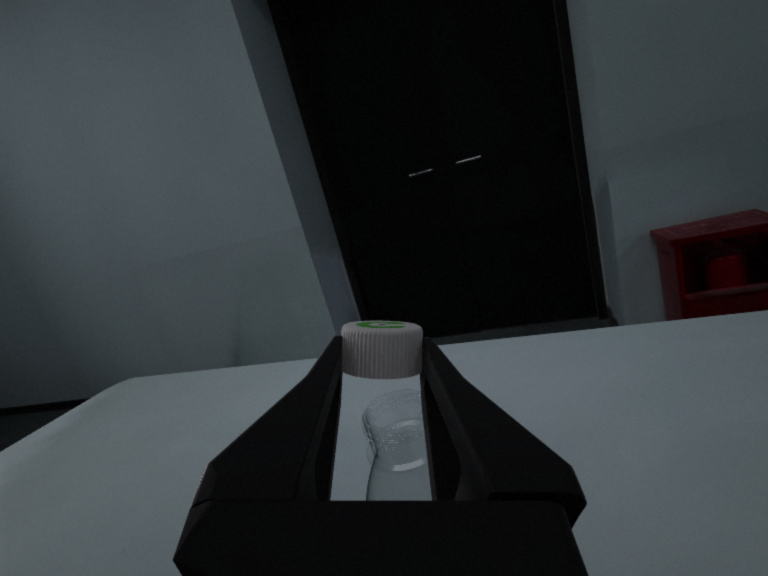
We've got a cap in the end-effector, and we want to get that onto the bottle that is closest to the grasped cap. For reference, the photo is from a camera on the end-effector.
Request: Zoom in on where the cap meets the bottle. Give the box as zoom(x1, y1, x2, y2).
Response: zoom(300, 280, 500, 480)
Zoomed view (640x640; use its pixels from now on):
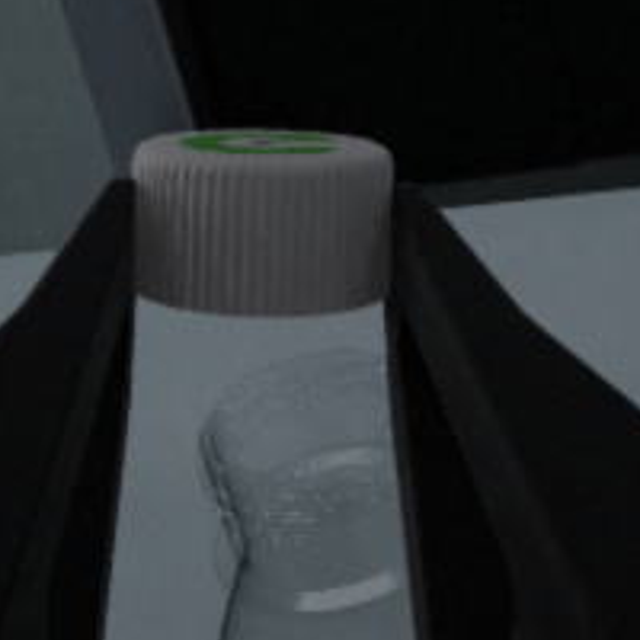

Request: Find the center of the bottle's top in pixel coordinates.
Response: (305, 408)

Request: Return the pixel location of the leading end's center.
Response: (260, 283)

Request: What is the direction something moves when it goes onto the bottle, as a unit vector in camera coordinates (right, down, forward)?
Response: [0.26, 0.93, 0.25]

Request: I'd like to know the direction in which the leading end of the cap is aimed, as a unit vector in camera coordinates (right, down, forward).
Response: [-0.02, 1.00, 0.03]

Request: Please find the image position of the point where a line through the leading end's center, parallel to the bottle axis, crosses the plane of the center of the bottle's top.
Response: (297, 409)

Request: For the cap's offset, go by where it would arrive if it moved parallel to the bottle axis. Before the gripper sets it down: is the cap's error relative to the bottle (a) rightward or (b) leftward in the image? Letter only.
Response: b

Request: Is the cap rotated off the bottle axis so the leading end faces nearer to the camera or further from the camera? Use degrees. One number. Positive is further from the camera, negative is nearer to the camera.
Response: -11

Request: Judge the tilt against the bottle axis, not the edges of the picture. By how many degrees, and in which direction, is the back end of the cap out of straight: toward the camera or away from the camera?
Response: 11°, away from the camera

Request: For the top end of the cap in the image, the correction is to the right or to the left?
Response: left
